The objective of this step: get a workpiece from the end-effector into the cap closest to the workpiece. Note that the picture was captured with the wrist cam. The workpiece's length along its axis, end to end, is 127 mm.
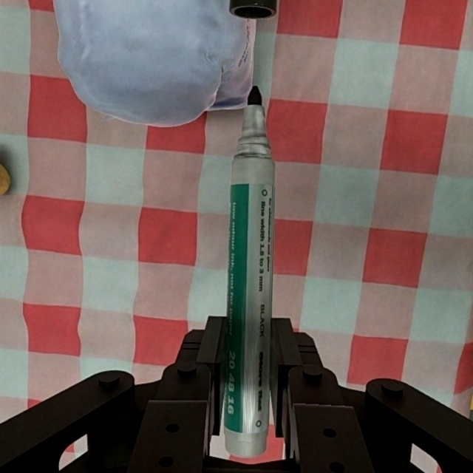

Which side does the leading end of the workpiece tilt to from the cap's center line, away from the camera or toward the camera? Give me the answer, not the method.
away
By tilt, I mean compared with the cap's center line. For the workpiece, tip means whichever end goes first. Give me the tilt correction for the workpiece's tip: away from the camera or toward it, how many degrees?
Toward the camera, 13°
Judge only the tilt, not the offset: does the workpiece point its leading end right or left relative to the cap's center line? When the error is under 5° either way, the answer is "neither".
neither
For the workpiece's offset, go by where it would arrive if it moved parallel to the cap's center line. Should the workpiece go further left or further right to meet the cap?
left
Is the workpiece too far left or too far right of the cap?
right
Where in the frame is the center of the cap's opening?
(252, 12)
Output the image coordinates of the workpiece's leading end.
(255, 86)
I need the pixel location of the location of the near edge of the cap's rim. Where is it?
(253, 6)
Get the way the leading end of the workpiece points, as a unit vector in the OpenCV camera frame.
[0.03, -1.00, 0.02]
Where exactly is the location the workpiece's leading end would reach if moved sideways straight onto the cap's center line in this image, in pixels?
(249, 86)
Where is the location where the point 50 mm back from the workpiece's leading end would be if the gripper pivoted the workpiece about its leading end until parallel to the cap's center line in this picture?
(248, 225)
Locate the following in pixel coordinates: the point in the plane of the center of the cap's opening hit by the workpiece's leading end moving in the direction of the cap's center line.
(258, 13)
